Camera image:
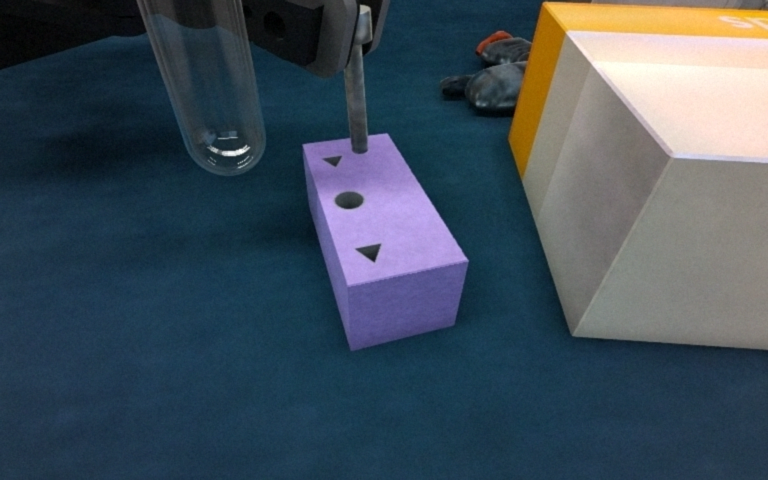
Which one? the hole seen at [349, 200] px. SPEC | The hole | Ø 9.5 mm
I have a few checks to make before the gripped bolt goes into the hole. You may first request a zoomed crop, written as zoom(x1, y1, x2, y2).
zoom(240, 40, 460, 260)
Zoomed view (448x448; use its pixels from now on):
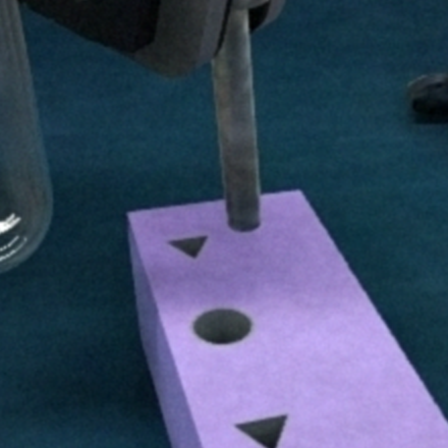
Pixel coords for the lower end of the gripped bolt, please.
(244, 225)
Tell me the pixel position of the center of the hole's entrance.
(222, 326)
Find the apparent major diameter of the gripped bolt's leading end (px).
35 px
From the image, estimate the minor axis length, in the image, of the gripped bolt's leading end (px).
17 px
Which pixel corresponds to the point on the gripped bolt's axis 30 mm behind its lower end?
(228, 31)
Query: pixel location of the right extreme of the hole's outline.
(251, 325)
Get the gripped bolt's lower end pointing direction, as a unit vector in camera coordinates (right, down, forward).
[0.04, 0.76, 0.65]
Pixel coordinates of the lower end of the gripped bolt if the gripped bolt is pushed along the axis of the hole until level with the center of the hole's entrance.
(245, 296)
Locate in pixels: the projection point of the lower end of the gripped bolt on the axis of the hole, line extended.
(219, 253)
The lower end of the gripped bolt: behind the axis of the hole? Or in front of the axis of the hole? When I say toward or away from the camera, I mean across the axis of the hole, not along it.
behind
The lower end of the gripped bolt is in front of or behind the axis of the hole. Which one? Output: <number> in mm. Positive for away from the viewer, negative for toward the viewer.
8.4
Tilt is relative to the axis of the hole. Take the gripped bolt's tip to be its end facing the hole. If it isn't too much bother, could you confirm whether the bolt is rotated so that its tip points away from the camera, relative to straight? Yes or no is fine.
No
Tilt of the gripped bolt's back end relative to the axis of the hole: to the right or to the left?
left
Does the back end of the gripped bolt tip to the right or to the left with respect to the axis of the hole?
left
